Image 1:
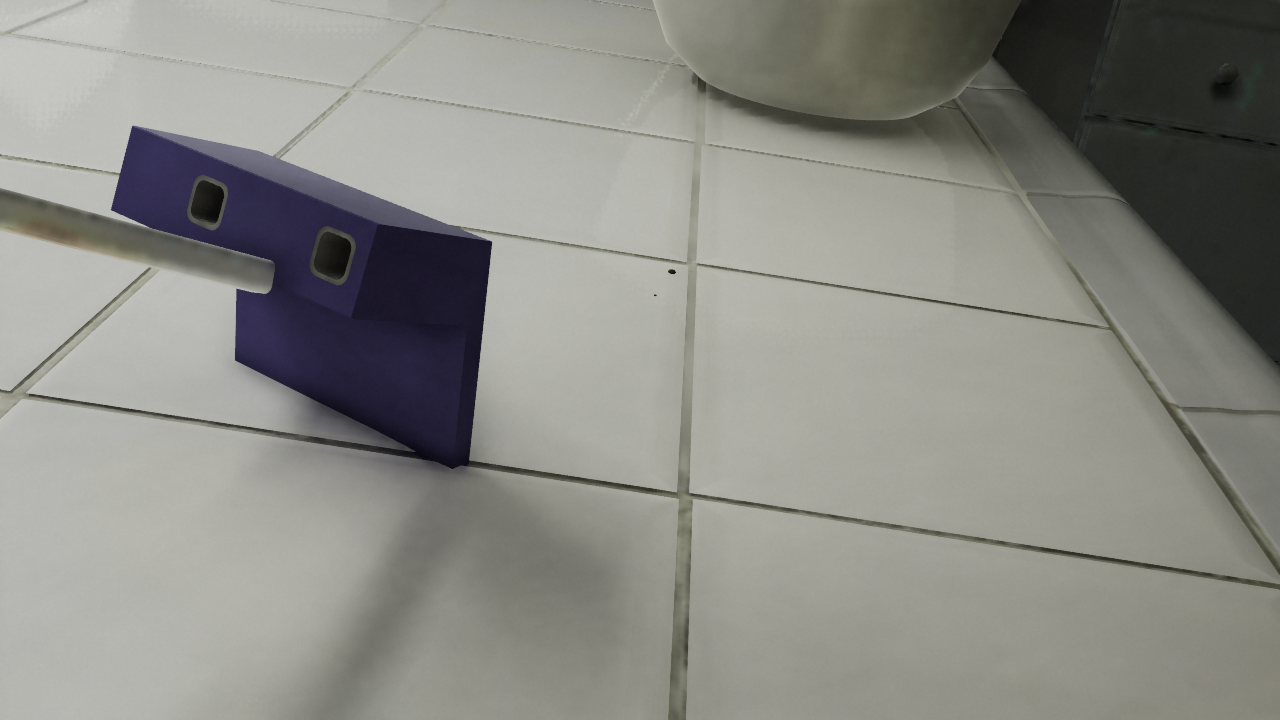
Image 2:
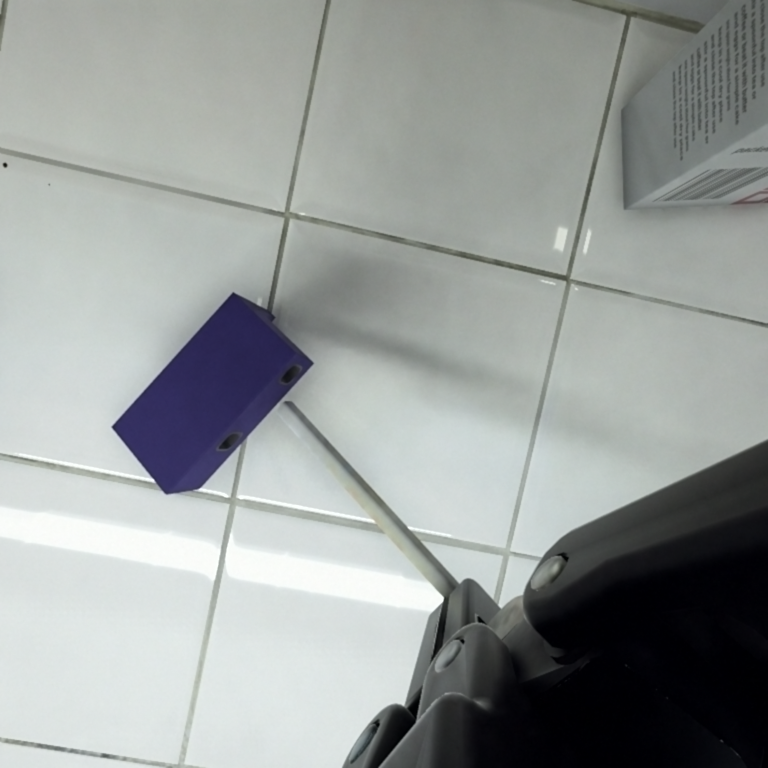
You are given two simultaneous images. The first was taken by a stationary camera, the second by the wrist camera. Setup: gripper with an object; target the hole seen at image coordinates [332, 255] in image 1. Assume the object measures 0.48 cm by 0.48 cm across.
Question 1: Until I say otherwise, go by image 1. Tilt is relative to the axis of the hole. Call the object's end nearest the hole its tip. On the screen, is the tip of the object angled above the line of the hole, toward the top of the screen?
No

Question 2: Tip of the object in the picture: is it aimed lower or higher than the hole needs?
lower

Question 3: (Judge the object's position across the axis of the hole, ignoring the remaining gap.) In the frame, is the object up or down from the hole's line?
It's down from the line in the frame.

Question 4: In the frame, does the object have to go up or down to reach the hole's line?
It has to go up in the frame.

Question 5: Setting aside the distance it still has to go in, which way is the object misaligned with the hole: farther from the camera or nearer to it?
Farther

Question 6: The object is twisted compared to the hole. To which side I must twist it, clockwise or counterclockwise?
Clockwise

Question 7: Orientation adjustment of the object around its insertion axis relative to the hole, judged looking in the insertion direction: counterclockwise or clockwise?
clockwise

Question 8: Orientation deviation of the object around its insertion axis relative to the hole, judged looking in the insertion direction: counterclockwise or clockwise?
counterclockwise

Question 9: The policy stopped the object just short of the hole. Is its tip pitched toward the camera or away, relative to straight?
Its tip is pitched away from the camera.

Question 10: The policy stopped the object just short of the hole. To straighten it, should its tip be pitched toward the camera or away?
Its tip should be pitched toward the camera.

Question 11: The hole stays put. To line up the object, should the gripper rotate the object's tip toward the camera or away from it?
Rotate the tip 2° toward the camera.
